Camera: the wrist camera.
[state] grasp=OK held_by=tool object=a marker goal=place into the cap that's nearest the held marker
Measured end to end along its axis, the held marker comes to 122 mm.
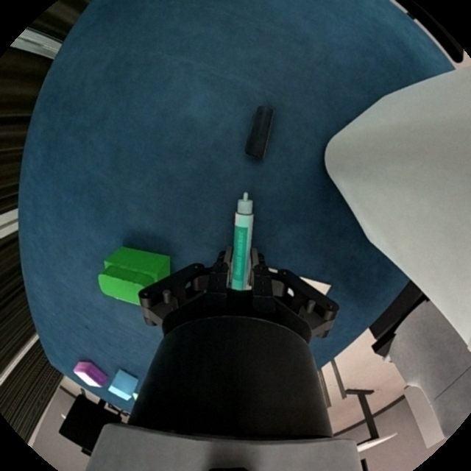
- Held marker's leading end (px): [245, 192]
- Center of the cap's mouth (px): [254, 155]
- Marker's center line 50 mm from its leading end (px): [242, 245]
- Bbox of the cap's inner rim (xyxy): [246, 153, 262, 157]
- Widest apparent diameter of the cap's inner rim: 16 px
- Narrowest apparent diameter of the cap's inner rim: 1 px
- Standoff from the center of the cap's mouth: 33 mm
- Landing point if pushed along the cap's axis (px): [254, 155]
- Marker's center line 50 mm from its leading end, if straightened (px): [233, 243]
